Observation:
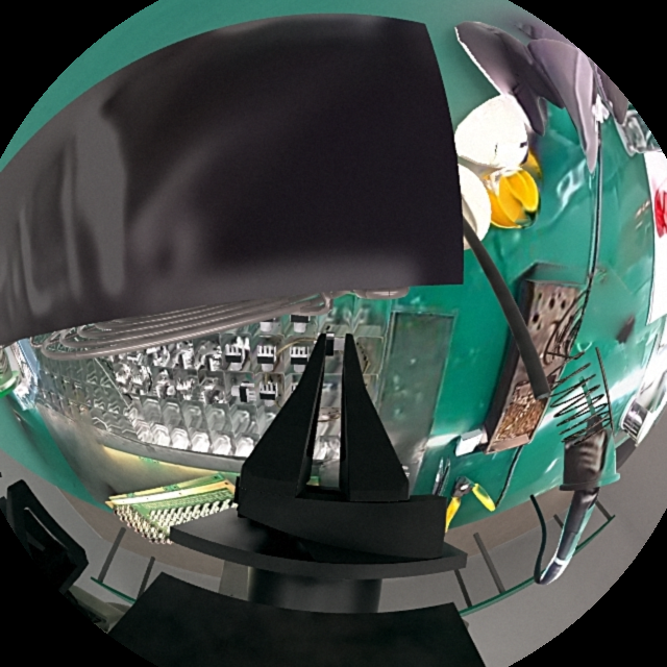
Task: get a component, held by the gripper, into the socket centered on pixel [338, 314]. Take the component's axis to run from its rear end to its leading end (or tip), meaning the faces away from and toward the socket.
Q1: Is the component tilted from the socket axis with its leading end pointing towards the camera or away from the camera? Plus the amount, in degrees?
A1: towards, 3.8°
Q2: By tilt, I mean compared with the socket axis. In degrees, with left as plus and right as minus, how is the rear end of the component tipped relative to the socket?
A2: +6.5°
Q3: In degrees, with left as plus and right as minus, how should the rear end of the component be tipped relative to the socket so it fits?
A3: -6.5°
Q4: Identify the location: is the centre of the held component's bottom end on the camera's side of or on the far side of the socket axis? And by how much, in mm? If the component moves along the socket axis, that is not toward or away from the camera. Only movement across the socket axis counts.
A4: far side, 12.1 mm
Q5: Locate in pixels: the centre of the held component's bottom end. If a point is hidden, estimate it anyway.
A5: (330, 339)
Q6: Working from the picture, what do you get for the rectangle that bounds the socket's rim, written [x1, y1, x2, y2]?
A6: [320, 292, 356, 335]
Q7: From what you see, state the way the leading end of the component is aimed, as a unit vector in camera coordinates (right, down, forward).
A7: [0.03, -0.41, 0.91]
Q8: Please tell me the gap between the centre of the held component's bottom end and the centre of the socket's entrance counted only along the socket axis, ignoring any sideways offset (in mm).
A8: 3.9 mm
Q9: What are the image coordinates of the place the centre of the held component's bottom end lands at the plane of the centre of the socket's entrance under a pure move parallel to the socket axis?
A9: (329, 337)
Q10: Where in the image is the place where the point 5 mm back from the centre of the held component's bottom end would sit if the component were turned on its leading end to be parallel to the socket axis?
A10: (330, 343)
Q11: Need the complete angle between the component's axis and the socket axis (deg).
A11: 7.5°
